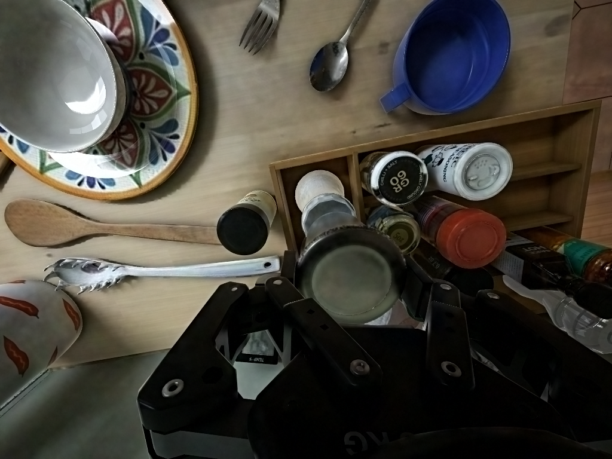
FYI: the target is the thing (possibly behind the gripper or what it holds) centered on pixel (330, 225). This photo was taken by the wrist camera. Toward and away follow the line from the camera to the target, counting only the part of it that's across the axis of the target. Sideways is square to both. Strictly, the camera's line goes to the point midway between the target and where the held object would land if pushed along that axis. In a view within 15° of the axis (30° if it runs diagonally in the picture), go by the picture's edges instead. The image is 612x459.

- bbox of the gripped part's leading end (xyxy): [306, 211, 366, 267]

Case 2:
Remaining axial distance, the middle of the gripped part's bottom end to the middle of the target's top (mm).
Hard to tell at this size: about 0 to 12 mm. A closer look would settle it.
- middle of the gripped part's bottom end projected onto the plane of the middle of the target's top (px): (335, 238)

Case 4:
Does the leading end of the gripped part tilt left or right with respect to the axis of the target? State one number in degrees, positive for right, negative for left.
0

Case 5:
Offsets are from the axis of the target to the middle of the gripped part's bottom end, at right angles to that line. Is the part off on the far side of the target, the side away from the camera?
Yes

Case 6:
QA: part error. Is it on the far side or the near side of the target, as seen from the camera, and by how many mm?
Far side, 12 mm

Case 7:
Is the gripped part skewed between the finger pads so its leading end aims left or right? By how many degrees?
0 degrees
